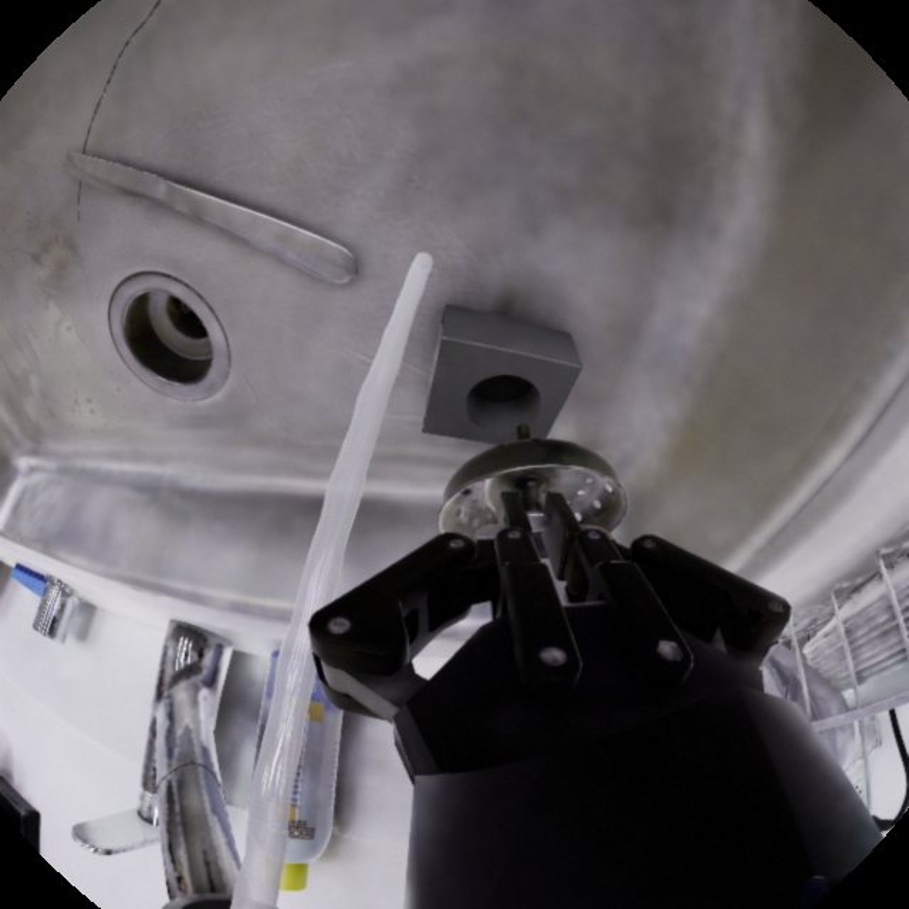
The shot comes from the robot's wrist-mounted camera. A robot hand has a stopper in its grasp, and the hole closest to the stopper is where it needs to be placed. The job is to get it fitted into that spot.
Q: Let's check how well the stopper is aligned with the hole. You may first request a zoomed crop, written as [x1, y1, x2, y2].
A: [360, 320, 650, 610]
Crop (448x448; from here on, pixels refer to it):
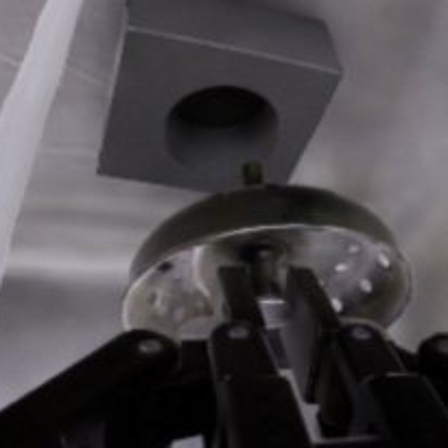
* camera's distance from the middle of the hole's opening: 21.4 cm
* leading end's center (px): [251, 166]
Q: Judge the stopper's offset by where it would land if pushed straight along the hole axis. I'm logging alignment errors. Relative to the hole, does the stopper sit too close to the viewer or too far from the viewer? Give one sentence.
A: It sits too close to the viewer.
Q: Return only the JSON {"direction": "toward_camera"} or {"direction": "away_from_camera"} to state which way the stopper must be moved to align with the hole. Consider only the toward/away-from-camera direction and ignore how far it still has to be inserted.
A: {"direction": "away_from_camera"}
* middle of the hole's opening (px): [222, 133]
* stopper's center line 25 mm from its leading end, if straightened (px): [258, 228]
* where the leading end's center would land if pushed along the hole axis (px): [244, 117]
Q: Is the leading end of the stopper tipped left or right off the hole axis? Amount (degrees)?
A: 0.4 degrees left
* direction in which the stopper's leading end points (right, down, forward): [0.01, -0.79, 0.61]
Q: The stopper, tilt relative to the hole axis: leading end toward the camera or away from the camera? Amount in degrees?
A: 3.6 degrees toward
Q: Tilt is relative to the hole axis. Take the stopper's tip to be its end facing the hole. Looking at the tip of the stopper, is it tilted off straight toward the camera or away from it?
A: Toward
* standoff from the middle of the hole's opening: 24 mm
